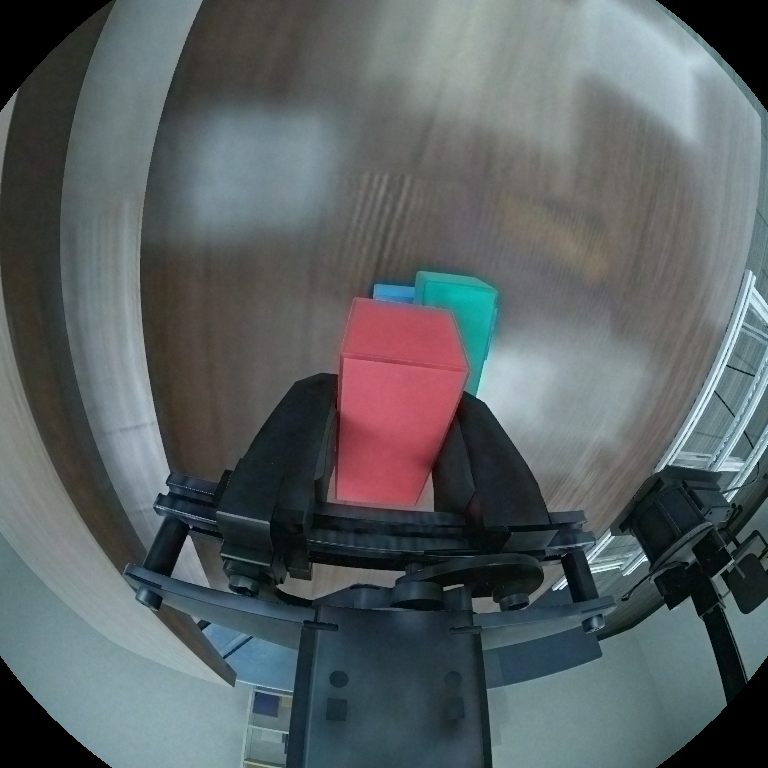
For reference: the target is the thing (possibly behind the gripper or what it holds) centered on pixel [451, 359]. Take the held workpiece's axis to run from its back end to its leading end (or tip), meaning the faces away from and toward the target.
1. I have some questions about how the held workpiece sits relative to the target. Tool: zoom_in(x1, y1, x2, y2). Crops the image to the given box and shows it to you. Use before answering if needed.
zoom_in(160, 130, 570, 540)
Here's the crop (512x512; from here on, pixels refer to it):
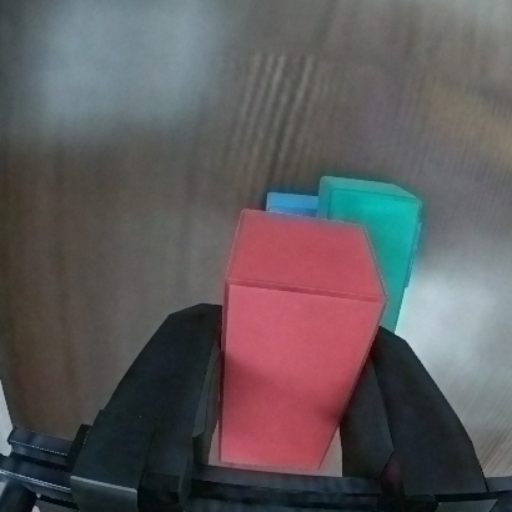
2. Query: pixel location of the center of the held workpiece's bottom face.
x=286, y=316
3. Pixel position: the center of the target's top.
x=364, y=286
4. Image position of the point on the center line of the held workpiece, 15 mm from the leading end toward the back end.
x=285, y=356
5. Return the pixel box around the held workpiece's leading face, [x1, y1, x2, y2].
[227, 207, 366, 393]
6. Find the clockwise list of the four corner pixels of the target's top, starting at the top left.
x=331, y=187, x=425, y=199, x=387, y=366, x=307, y=363
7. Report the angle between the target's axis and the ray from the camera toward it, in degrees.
27
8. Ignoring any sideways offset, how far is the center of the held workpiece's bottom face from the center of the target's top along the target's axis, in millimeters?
20 mm
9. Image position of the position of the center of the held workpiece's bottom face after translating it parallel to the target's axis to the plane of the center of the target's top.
x=283, y=287
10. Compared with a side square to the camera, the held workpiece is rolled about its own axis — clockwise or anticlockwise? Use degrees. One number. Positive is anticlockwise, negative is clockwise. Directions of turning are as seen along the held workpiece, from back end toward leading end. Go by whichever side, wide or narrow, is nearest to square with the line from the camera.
-7
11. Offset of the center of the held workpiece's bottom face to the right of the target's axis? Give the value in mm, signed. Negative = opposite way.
-25
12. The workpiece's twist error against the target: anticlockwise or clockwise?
The twist error is clockwise.
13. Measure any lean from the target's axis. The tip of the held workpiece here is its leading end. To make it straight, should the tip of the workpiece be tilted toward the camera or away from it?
The tip should be tilted 10° away from the camera.
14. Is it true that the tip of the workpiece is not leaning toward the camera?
No
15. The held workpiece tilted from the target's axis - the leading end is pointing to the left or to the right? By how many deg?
6 degrees right
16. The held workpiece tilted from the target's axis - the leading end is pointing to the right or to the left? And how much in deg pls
6 degrees right
